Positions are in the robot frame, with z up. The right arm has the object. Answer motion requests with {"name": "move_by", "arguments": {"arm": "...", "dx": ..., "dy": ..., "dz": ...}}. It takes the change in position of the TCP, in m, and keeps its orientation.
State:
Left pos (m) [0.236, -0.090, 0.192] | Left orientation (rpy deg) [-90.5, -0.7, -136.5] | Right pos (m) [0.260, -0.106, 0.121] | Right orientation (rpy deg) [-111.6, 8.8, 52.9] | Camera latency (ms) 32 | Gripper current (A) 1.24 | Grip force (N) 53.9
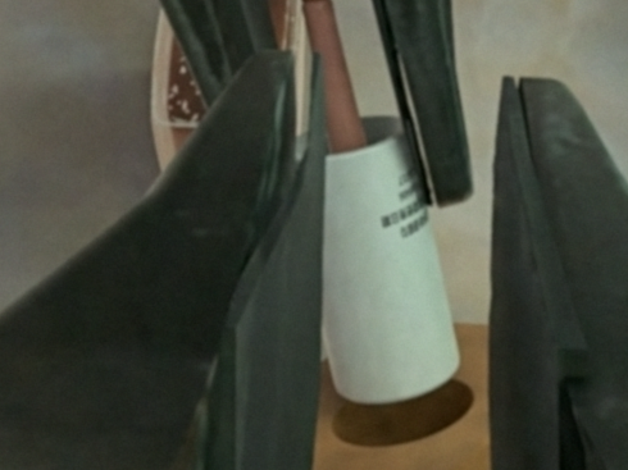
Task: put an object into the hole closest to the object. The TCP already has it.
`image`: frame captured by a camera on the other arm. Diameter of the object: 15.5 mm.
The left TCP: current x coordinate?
0.236 m
